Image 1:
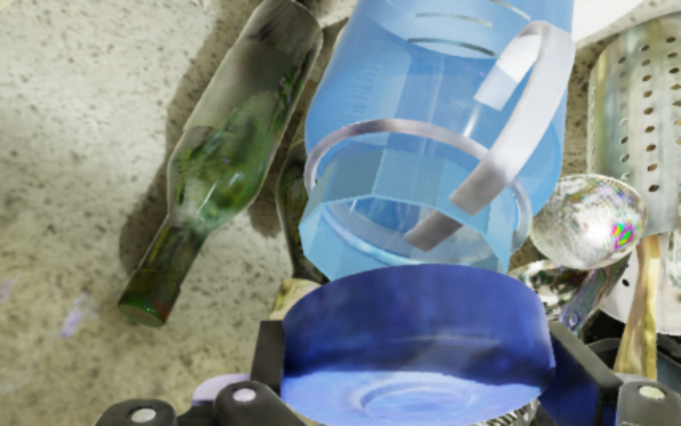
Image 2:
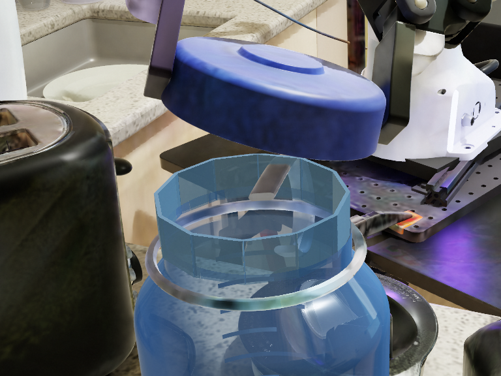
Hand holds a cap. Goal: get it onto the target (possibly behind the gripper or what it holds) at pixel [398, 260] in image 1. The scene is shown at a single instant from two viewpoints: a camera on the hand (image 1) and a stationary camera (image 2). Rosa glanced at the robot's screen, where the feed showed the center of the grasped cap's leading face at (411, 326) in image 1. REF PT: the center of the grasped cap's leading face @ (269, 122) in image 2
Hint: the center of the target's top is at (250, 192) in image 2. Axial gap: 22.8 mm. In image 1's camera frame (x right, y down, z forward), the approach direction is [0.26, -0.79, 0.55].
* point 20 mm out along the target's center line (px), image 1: (384, 317)
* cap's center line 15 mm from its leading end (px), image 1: (416, 377)
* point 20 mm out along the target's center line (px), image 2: (247, 138)
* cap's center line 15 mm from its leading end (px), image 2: (279, 80)
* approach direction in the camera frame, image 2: [0.05, 0.90, 0.44]
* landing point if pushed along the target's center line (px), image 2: (271, 184)
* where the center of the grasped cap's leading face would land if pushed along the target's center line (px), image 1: (425, 258)

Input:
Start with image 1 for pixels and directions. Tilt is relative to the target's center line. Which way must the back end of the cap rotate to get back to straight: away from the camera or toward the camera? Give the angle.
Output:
Away from the camera, 2°

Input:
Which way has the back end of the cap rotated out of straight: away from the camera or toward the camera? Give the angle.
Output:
Toward the camera, 2°

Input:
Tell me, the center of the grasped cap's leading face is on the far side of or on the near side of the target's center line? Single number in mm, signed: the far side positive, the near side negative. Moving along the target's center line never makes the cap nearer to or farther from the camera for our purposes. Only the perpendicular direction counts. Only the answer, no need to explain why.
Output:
-5.1

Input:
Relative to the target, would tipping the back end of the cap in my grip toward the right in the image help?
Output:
No

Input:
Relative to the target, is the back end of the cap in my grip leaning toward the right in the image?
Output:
Yes
